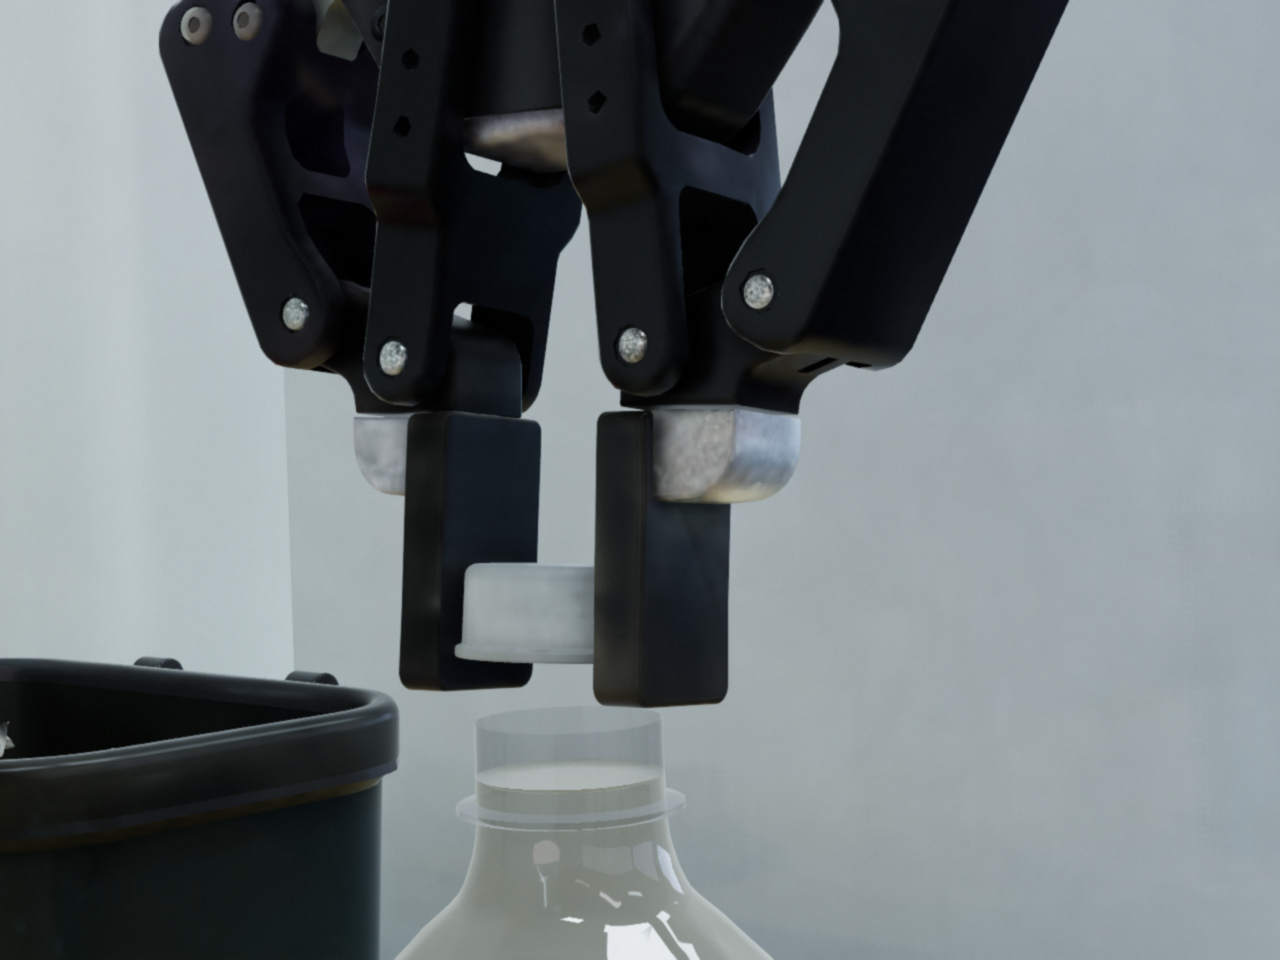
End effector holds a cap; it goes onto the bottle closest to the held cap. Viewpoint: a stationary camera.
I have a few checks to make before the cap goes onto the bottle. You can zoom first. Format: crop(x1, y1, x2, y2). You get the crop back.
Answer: crop(390, 520, 720, 850)
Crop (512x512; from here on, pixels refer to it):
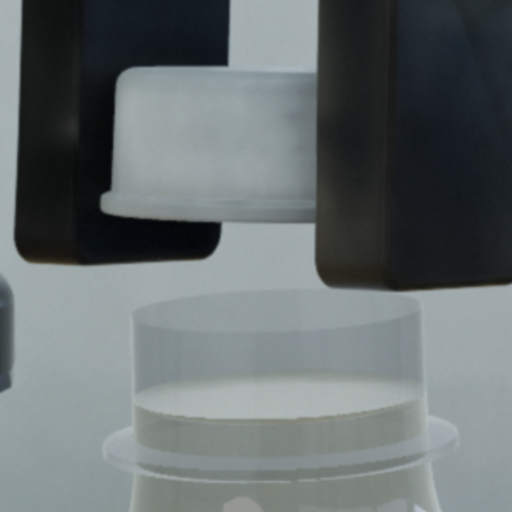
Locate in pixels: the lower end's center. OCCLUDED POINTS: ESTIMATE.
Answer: x=271, y=213
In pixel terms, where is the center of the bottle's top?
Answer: x=280, y=393
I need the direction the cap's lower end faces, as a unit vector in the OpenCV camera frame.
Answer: [-0.01, 1.00, -0.02]
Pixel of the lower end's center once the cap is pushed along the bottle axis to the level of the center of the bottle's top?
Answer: x=277, y=393
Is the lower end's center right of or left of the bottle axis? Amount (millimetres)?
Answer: 0.2 mm left
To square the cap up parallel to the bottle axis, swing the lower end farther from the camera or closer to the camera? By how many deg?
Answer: 3.5 deg farther
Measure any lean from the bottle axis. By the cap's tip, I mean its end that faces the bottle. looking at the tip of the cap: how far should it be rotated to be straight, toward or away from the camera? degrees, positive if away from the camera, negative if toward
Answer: +3.5°
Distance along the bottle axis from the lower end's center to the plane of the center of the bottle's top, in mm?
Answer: 15.6 mm
